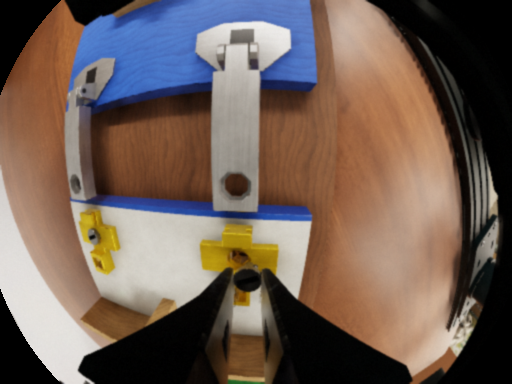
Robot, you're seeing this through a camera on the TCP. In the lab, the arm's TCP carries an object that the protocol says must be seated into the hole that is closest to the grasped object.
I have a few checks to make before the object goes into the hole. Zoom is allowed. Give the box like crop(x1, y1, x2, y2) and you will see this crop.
crop(210, 230, 310, 330)
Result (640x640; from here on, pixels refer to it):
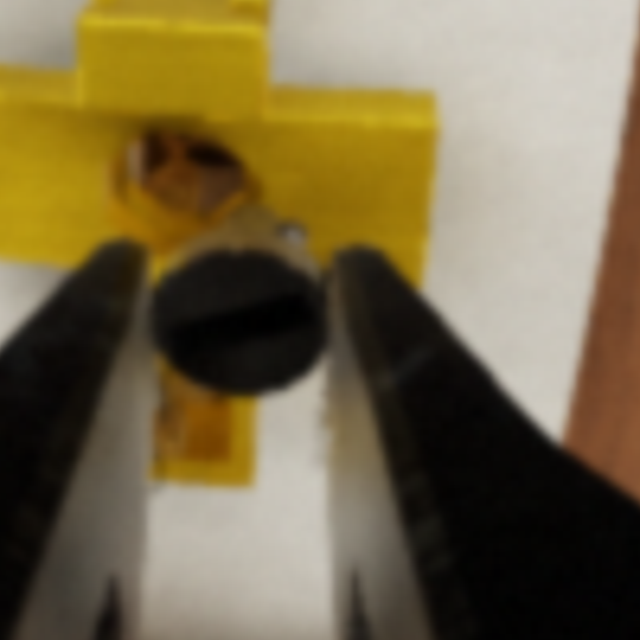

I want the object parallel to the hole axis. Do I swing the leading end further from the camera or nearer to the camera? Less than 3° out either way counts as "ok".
Nearer

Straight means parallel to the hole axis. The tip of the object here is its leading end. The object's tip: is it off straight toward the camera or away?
Away, by 9°.
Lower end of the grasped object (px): (253, 226)
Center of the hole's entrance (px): (180, 199)
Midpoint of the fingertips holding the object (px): (242, 298)
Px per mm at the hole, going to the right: 10.5
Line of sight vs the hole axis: 35°
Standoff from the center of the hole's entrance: 3.5 mm
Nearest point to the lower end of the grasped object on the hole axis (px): (175, 219)
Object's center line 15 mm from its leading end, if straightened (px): (239, 327)
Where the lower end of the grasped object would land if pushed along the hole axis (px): (256, 205)
